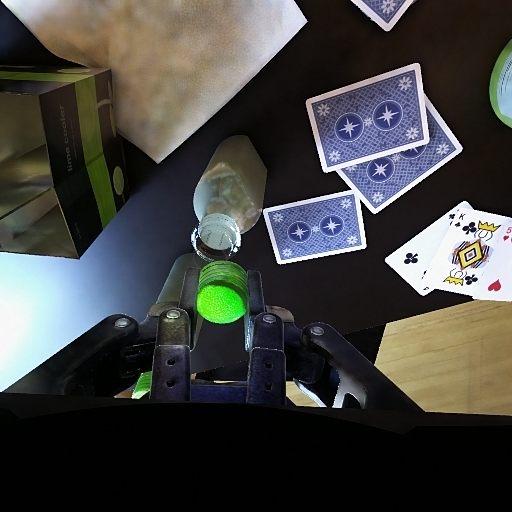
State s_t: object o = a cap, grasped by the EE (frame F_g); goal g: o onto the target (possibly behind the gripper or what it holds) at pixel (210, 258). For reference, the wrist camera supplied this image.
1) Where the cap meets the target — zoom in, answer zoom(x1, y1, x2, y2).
zoom(160, 200, 290, 330)
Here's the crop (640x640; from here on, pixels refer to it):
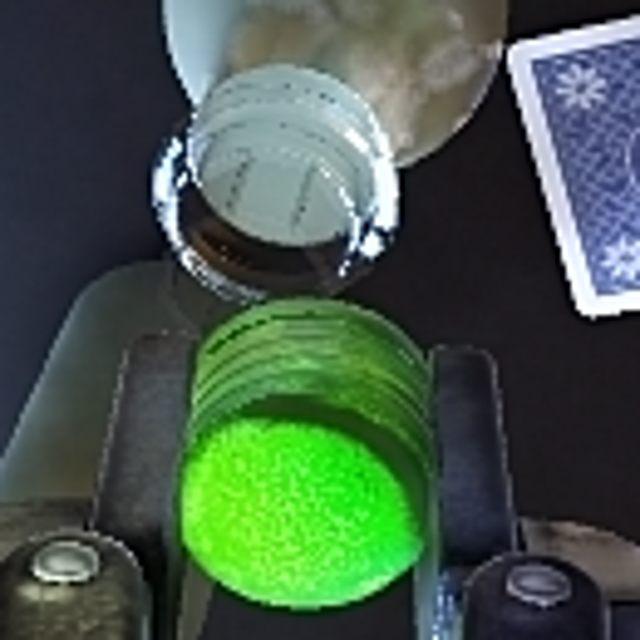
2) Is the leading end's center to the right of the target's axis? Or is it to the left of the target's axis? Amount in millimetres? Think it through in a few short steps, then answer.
Leading end at [309, 405], target at [246, 288]
Gap along the axis ≈ 20.2 mm
Pushed straight on, it lands at [336, 298]
Its miss has a component of 89.0 px right
Scale that way ≈ 9.08 px/mm
Offset = 89.0 / 9.08 = 9.8 mm
Final answer: right, 9.8 mm
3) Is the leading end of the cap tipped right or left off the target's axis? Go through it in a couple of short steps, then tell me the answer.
Leading end at [309, 405]
10 mm back along its center line: [307, 461]
If it were straight, that would be at [294, 464]
The difference has a component of 11.2 px right
At about 10.29 px/mm, that's 11.2 / 10.29 = 1.1 mm
Its rear end leans asin(1.1 / 10) = 6° that way, so its leading end points left
Final answer: left
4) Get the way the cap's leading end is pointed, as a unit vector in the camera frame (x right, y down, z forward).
[-0.05, -0.49, 0.87]
